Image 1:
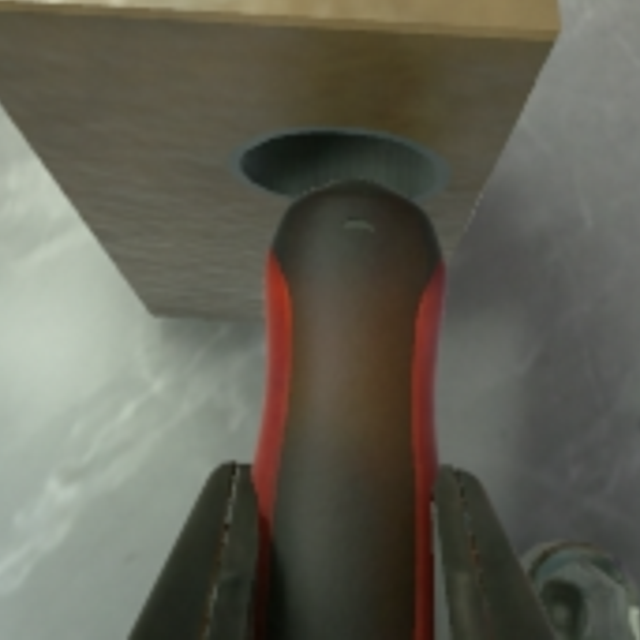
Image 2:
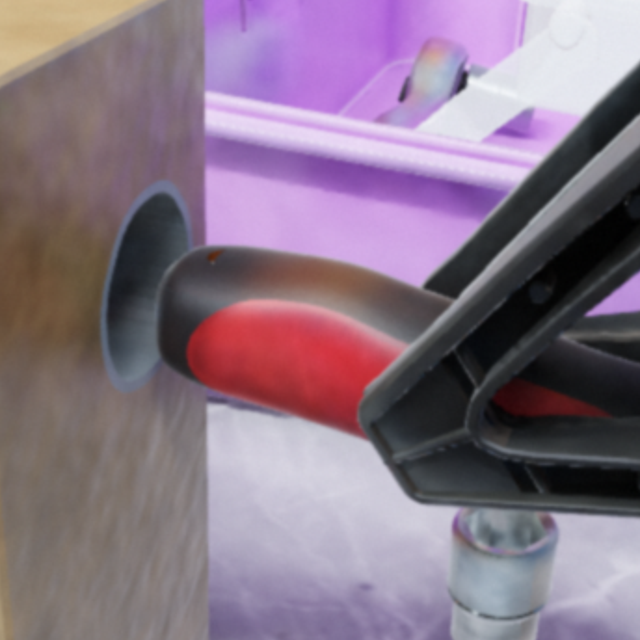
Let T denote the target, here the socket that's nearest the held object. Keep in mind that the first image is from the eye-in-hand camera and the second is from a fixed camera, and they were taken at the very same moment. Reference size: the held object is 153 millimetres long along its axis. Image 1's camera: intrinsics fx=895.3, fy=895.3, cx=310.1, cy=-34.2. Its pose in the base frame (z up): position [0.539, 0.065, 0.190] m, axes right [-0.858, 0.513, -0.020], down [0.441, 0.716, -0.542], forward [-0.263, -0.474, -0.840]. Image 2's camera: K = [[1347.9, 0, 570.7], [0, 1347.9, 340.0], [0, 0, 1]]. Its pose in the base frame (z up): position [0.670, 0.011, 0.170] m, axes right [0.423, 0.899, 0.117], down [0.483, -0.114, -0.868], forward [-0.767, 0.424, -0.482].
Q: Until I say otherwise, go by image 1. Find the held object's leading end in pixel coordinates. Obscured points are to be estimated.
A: (358, 187)
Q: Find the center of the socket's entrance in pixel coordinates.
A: (339, 171)
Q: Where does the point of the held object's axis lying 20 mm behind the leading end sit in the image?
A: (350, 376)
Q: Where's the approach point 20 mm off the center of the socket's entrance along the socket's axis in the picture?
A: (330, 360)
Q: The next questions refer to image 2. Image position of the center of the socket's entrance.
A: (150, 287)
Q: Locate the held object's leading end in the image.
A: (165, 297)
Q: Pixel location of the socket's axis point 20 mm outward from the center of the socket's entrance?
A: (308, 316)
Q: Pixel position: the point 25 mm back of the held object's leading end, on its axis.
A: (358, 353)
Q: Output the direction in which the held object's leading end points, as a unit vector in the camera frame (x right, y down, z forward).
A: [-0.96, -0.28, 0.04]
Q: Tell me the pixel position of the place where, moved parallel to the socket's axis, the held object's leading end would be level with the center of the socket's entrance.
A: (159, 295)
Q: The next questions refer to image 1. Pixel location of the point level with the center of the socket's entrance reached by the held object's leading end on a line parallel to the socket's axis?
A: (359, 179)
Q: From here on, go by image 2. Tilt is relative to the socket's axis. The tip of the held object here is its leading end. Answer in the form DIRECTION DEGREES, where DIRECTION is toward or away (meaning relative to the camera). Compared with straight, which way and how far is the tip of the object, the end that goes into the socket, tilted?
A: toward 3
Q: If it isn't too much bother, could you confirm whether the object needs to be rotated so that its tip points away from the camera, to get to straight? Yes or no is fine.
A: Yes
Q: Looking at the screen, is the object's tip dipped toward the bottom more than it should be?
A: No
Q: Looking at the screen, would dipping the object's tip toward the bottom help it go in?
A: Yes
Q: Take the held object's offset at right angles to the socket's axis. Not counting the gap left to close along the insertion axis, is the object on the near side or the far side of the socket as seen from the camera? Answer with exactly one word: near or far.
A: far
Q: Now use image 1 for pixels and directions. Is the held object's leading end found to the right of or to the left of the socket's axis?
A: right
